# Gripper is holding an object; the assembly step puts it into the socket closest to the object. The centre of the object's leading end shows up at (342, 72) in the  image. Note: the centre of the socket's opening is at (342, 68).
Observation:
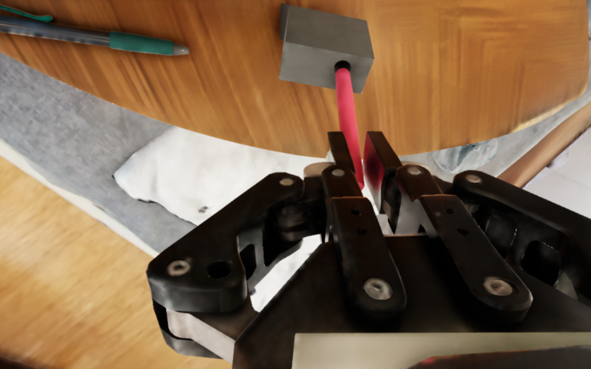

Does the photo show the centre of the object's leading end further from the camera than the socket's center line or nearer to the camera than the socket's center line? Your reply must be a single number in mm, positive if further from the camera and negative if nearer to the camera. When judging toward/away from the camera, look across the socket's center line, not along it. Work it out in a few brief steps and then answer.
Leading end at (342, 72), socket at (342, 68)
Gap along the axis ≈ 1.3 mm
Pushed straight in, it lands at (342, 71)
Its miss has a component of 3.4 px further from the camera
Scale that way ≈ 1.43 px/mm
Offset = 3.4 / 1.43 = 2.4 mm
Answer: 2.4
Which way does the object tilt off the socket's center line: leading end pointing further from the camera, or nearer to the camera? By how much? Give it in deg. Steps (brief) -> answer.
If it were straight, the object would be seen about 31° from end-on
It's seen about 30° from end-on
Its tail end leans 31 - 30 = 1° nearer to the camera, so its leading end points further from the camera
Answer: further, 1 degree
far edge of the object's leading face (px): (342, 78)
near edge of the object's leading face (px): (341, 66)
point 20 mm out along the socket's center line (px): (344, 86)
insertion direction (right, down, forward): [0.04, -0.74, 0.67]
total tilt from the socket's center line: 1 degree
